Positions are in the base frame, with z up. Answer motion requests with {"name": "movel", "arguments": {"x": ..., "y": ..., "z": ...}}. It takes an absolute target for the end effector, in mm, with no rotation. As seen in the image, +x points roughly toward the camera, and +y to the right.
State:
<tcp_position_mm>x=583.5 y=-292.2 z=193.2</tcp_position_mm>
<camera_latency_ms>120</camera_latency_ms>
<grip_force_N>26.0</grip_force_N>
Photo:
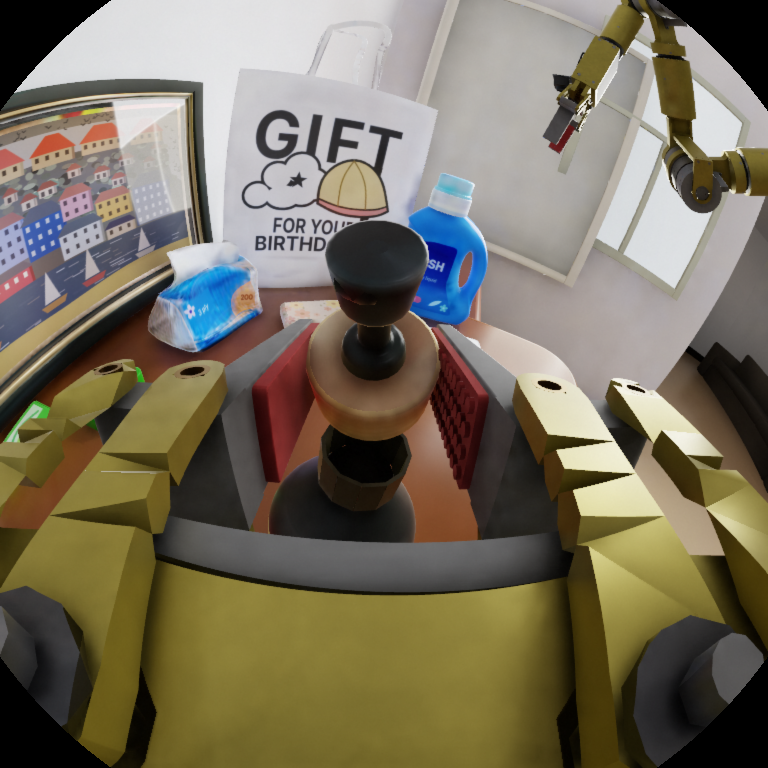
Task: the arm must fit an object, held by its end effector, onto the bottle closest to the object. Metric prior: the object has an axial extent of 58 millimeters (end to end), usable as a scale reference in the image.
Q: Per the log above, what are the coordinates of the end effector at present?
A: x=583.5 y=-292.2 z=193.2
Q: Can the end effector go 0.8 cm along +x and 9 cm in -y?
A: {"name": "movel", "arguments": {"x": 591.5, "y": -382.2, "z": 193.2}}
